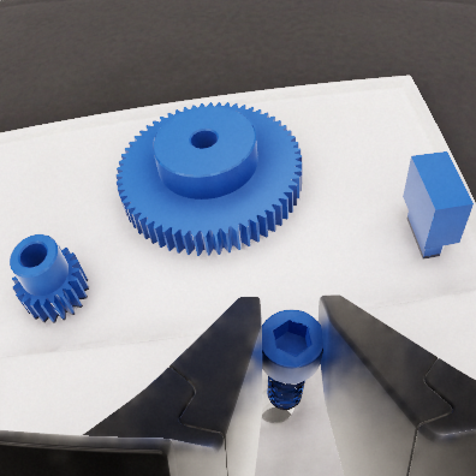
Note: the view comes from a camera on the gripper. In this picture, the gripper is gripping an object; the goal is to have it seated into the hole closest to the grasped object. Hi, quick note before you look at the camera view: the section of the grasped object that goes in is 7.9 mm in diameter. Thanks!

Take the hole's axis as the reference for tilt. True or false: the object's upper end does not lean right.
false
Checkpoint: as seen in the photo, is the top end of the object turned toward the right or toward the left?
right
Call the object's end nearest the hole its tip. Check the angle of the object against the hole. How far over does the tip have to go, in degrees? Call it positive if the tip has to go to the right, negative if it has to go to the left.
+4°
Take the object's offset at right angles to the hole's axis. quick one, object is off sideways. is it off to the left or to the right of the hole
to the right
